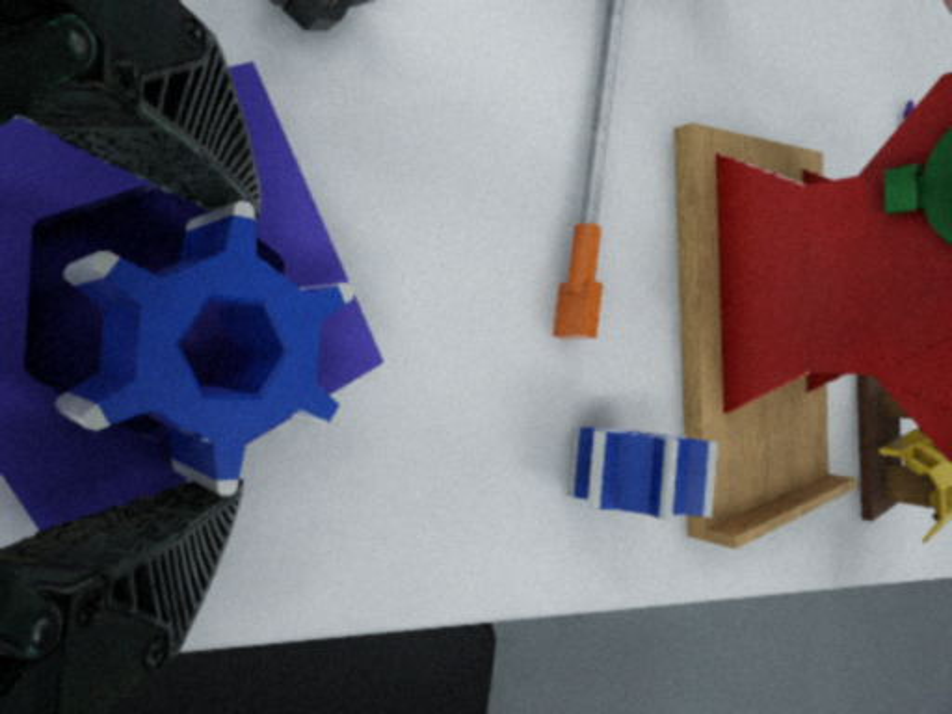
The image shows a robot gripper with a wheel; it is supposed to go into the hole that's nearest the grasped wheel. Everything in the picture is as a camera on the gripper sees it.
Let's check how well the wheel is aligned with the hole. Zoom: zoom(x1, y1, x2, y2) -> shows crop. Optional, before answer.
zoom(0, 90, 530, 620)
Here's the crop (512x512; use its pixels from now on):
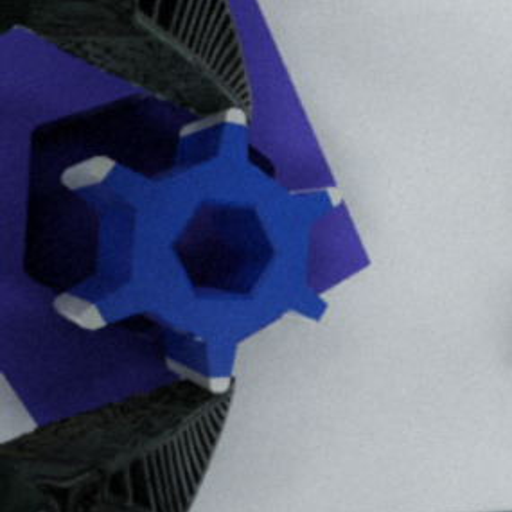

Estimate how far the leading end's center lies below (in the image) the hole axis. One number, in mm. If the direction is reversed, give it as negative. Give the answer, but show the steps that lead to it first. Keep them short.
Leading end at (182, 247), hole at (163, 212)
Gap along the axis ≈ 2.3 mm
Pushed straight in, it lands at (179, 247)
Its miss has a component of 34.5 px down in the image
Scale that way ≈ 3.39 px/mm
Offset = 34.5 / 3.39 = 10.2 mm
So: 10.2

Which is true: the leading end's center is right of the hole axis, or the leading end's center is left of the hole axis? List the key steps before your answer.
Leading end at (182, 247), hole at (163, 212)
Gap along the axis ≈ 2.3 mm
Pushed straight in, it lands at (179, 247)
Its miss has a component of 16.4 px right
Scale that way ≈ 3.6 px/mm
Offset = 16.4 / 3.6 = 4.6 mm
So: Right
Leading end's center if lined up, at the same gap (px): (165, 212)
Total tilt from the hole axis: 2°
